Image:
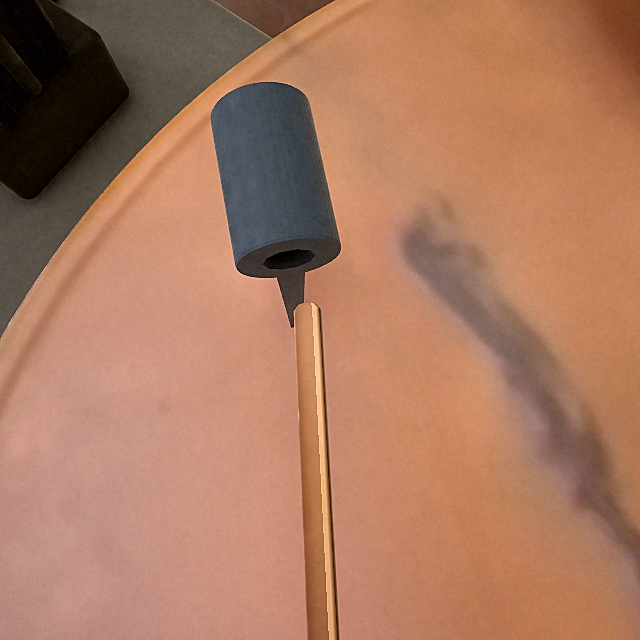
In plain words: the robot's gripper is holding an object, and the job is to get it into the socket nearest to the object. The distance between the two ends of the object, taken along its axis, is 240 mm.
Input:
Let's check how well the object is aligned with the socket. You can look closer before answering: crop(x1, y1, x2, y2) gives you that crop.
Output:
crop(180, 190, 410, 420)
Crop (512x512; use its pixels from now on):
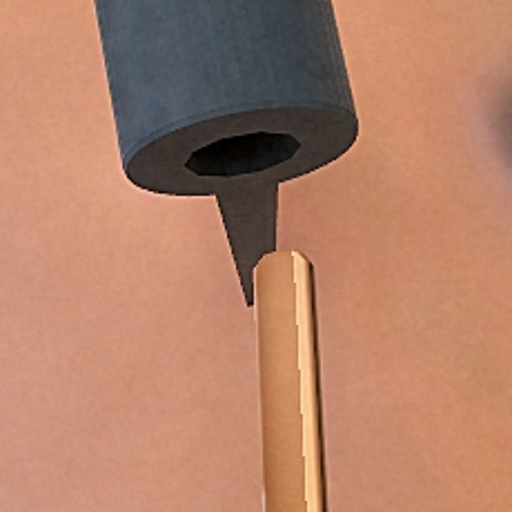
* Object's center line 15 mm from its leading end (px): (291, 416)
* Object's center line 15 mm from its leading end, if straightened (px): (315, 416)
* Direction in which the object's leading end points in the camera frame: [-0.05, -0.95, 0.32]
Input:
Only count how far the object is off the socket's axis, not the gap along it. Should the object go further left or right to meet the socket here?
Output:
left
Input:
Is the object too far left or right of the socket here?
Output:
right
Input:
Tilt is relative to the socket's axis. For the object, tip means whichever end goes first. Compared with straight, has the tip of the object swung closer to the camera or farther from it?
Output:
farther
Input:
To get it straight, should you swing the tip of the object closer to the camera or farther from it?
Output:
closer
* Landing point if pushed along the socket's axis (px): (266, 175)
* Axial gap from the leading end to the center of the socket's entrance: 8.3 mm
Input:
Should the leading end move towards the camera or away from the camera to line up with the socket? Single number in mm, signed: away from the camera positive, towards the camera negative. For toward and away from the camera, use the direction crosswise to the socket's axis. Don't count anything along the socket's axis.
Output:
-6.9
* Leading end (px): (283, 259)
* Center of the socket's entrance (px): (243, 155)
